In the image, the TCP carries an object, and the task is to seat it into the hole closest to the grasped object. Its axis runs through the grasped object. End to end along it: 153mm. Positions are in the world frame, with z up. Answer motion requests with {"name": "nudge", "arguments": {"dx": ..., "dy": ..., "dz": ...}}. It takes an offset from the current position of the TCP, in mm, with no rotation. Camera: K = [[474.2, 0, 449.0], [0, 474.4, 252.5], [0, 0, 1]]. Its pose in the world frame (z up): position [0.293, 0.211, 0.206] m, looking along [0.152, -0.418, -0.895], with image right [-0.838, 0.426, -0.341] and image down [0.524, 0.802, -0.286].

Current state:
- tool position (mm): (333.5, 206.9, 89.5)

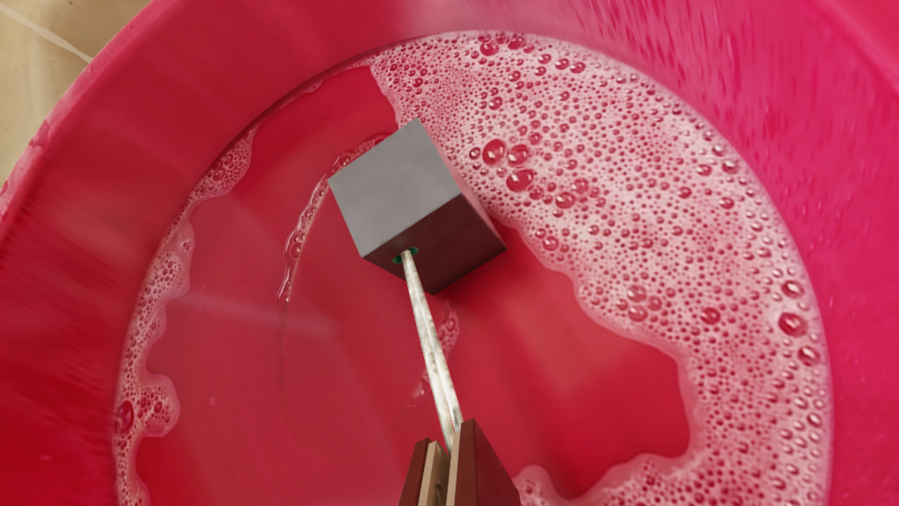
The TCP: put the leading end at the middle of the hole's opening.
{"name": "nudge", "arguments": {"dx": 2.1, "dy": -2.1, "dz": -6.0}}
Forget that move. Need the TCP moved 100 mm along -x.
{"name": "nudge", "arguments": {"dx": -100.0, "dy": 0.0, "dz": 0.0}}
